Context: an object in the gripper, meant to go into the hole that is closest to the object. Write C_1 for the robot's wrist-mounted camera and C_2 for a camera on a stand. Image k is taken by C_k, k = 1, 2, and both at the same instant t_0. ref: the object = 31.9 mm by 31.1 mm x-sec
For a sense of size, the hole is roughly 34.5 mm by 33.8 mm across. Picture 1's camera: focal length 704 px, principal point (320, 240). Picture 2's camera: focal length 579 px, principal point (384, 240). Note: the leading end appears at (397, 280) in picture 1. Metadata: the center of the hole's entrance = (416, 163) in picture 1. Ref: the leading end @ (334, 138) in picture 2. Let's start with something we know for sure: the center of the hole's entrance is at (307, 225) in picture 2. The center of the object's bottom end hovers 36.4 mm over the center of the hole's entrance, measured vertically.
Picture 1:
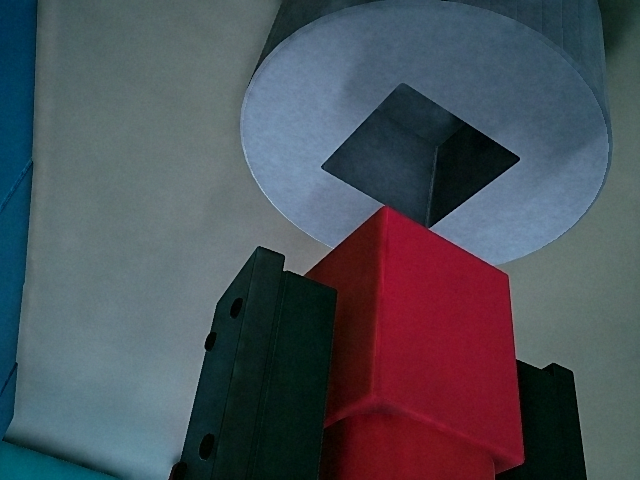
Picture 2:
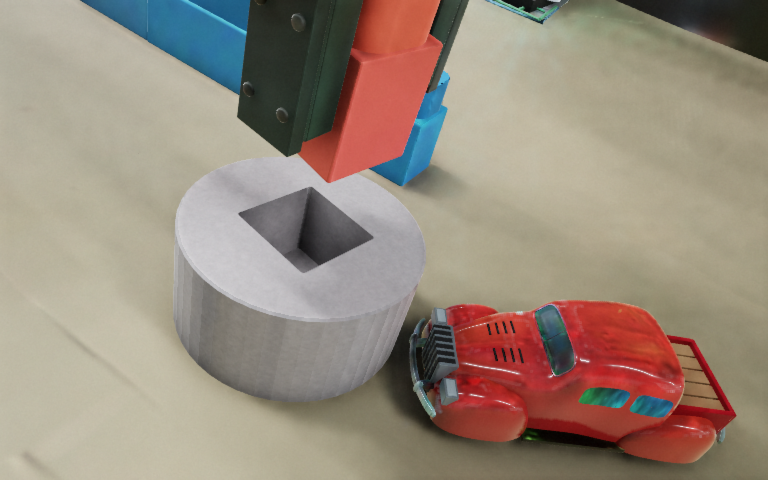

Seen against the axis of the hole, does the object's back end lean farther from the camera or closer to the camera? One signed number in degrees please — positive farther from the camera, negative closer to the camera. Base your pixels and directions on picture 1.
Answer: -3

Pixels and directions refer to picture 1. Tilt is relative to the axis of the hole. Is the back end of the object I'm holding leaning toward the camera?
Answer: Yes.

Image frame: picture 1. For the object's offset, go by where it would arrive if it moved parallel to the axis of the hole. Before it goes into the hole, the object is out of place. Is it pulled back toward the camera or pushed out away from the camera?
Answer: Pulled back

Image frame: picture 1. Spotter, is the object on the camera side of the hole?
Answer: Yes

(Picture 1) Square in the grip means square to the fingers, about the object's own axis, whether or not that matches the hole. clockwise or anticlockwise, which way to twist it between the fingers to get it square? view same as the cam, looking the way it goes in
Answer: anticlockwise

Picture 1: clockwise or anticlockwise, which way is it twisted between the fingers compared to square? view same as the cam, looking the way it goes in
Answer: clockwise

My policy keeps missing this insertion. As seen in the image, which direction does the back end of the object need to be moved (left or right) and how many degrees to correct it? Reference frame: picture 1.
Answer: Left, 5 degrees

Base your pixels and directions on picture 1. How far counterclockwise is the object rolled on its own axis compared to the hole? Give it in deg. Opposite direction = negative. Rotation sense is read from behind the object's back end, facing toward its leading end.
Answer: -2

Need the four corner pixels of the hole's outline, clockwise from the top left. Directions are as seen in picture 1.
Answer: (402, 81), (522, 158), (427, 229), (319, 167)

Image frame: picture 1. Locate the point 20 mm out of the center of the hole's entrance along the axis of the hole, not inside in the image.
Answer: (406, 227)

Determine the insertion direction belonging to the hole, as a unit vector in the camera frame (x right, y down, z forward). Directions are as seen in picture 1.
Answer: [0.19, -0.77, 0.61]

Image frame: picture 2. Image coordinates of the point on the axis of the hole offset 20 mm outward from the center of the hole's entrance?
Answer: (317, 179)

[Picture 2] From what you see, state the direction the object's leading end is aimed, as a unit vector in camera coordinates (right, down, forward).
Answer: [-0.27, 0.68, 0.68]

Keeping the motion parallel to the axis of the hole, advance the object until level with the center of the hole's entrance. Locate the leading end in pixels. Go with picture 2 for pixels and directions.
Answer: (314, 227)

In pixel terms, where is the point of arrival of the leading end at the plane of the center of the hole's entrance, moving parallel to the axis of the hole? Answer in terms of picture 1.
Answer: (416, 155)

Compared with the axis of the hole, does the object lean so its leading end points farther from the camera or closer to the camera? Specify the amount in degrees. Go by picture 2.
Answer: 5° farther

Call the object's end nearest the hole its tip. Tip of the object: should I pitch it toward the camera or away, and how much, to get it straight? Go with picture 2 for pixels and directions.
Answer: Toward, 5°
